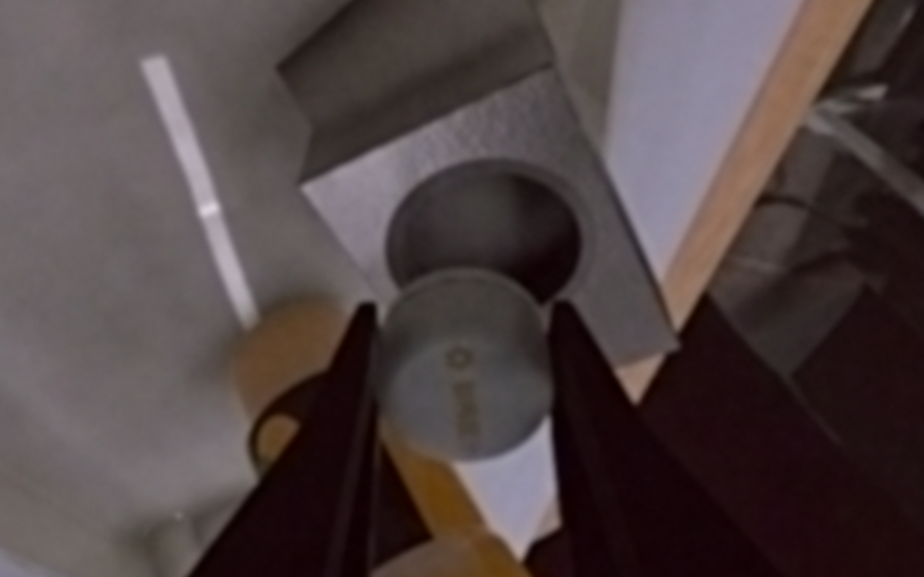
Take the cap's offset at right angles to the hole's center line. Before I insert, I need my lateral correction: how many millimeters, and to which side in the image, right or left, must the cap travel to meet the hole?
6.2 mm, right
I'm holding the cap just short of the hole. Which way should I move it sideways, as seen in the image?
Right.
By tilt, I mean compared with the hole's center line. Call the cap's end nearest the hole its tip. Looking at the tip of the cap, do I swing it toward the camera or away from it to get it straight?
Toward
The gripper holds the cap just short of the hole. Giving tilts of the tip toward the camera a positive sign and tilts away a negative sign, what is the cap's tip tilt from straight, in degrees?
-5.5°
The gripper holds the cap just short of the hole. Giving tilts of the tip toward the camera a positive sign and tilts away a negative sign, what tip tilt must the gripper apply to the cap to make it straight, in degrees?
+5.5°
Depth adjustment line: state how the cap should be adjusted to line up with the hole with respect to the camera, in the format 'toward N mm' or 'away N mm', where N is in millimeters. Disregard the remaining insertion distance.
toward 7.8 mm
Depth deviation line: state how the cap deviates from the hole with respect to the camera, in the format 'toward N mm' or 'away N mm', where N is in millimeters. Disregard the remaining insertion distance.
away 7.8 mm
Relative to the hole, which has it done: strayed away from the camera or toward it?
away
